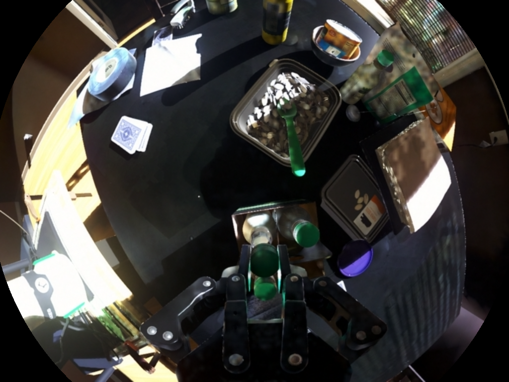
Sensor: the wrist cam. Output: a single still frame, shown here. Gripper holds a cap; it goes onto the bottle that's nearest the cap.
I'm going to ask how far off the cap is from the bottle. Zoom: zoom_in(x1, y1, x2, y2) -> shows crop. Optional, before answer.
zoom_in(220, 180, 320, 280)
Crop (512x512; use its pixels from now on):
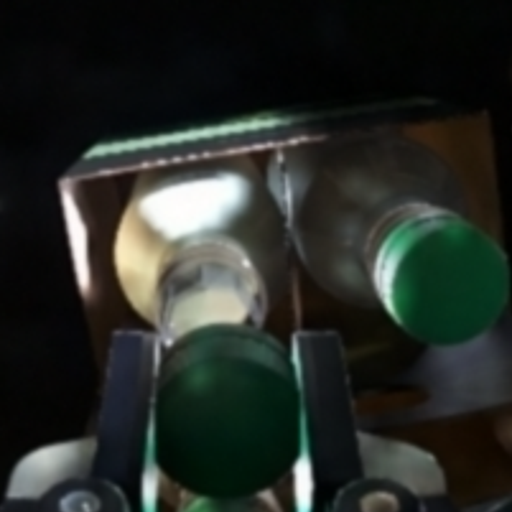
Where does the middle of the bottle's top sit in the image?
[211, 329]
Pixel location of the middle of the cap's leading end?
[225, 389]
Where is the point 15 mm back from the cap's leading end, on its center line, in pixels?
[226, 427]
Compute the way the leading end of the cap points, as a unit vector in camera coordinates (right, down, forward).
[0.04, -0.06, 1.00]
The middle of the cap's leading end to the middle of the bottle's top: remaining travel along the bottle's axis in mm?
28.8 mm
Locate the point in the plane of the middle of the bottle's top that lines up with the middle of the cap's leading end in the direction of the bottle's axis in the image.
[219, 337]
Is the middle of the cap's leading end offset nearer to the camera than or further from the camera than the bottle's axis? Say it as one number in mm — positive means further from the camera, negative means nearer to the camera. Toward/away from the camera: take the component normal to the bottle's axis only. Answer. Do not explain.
1.7
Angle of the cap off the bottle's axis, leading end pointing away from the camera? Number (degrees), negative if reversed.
-2
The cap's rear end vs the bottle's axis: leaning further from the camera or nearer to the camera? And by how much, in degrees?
further, 2°
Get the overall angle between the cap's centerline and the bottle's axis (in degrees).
3°
